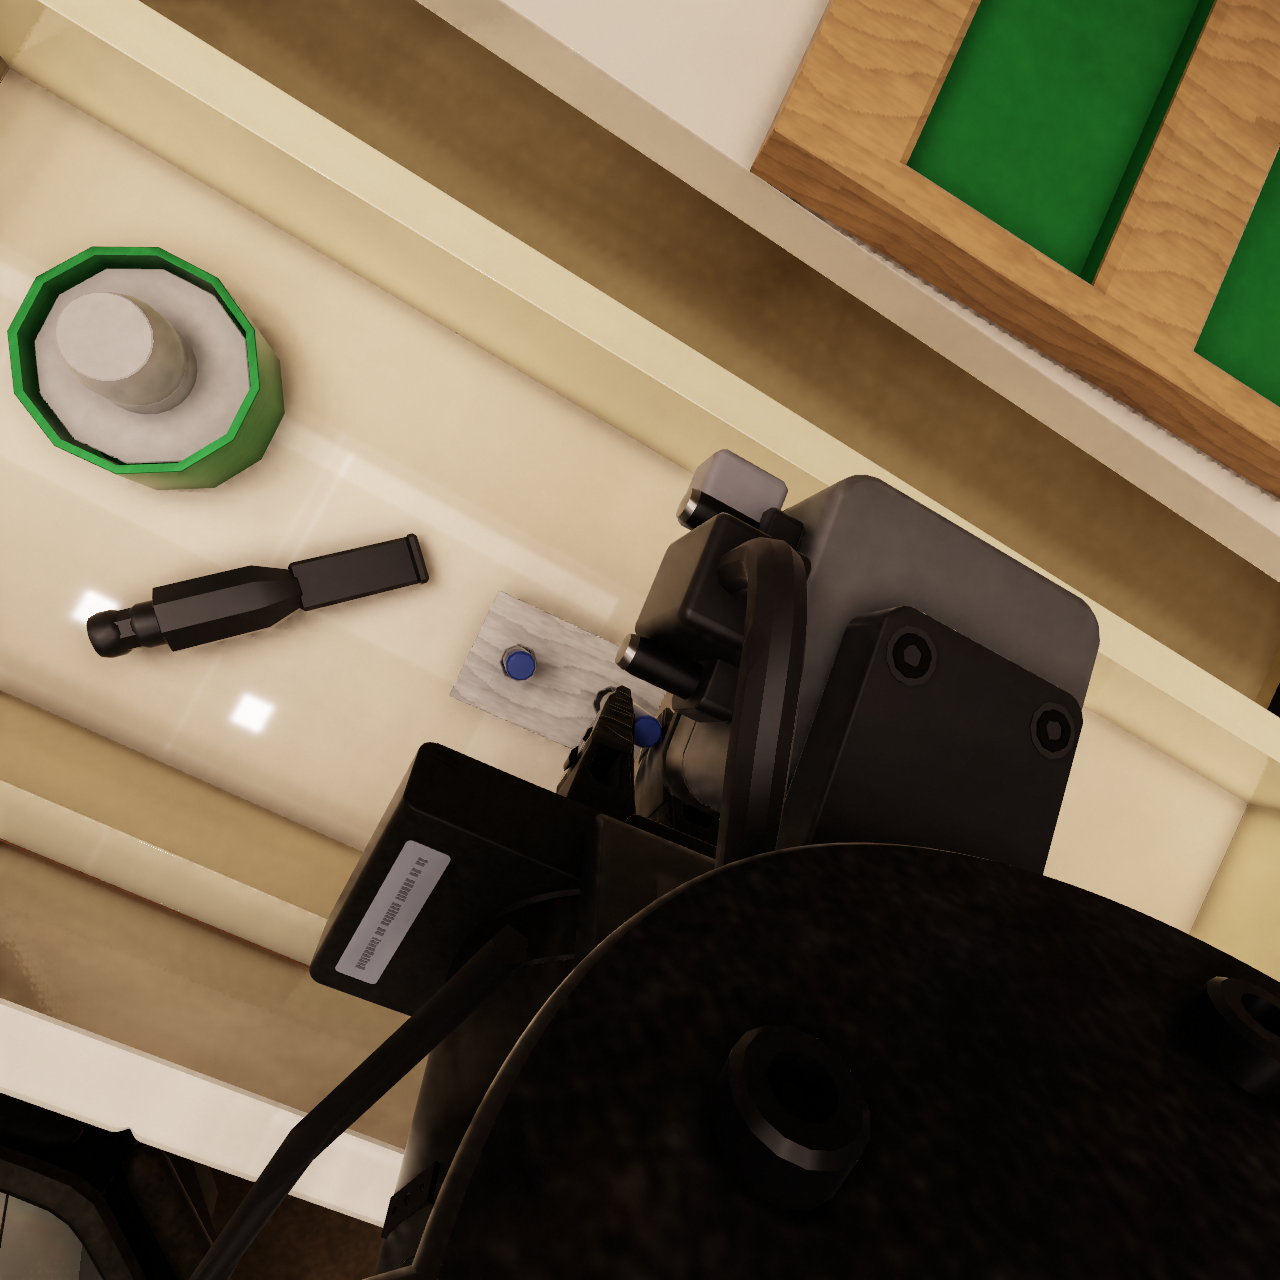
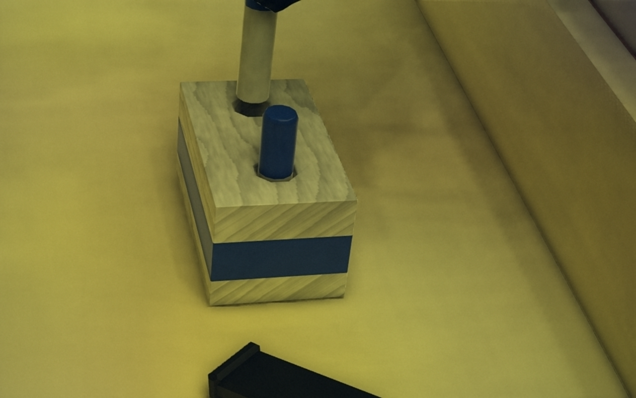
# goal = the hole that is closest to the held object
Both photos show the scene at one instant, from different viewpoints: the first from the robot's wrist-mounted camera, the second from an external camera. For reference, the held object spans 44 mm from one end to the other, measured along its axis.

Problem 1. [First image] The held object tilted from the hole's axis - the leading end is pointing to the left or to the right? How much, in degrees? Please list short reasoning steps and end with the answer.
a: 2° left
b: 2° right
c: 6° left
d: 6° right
Leading end at (613, 705)
30 mm back along its center line: (634, 722)
If it were straight, that would be at (630, 717)
The difference has a component of 3.9 px to the right
At about 3.55 px/mm, that's 3.9 / 3.55 = 1.1 mm
Its tail end leans asin(1.1 / 30) = 2° that way, so its leading end points to the left
Final answer: a
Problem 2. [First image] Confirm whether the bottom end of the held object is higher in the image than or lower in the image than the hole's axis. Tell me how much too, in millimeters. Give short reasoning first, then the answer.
Leading end at (613, 705), hole at (610, 704)
Gap along the axis ≈ 2.9 mm
Pushed straight in, it lands at (612, 704)
Its miss has a component of 0.0 px toward the top of the picture
Scale that way ≈ 3.13 px/mm
Offset = 0.0 / 3.13 = 0.0 mm
Final answer: 0.0 mm
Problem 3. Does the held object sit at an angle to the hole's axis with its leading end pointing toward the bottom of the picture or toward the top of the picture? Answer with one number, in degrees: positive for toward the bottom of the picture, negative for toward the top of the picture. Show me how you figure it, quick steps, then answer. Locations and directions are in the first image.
Leading end at (613, 705)
30 mm back along its center line: (634, 722)
If it were straight, that would be at (630, 717)
The difference has a component of 5.6 px toward the bottom of the picture
At about 3.6 px/mm, that's 5.6 / 3.6 = 1.6 mm
Its tail end leans asin(1.6 / 30) = 3° that way, so its leading end points toward the top of the picture
Final answer: -3
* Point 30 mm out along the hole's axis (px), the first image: (627, 715)
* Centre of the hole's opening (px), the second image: (252, 106)
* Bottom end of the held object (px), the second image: (252, 96)
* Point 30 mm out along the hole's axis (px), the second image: (260, 7)
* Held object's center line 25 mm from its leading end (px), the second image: (260, 11)
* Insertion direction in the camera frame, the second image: [-0.10, 0.82, 0.56]
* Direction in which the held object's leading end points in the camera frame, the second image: [-0.12, 0.86, 0.50]
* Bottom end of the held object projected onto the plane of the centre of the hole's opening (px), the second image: (251, 105)
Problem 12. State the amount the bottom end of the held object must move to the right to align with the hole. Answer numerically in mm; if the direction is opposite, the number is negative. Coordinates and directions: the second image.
+0.3
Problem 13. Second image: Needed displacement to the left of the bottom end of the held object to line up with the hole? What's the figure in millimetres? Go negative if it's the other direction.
-0.3
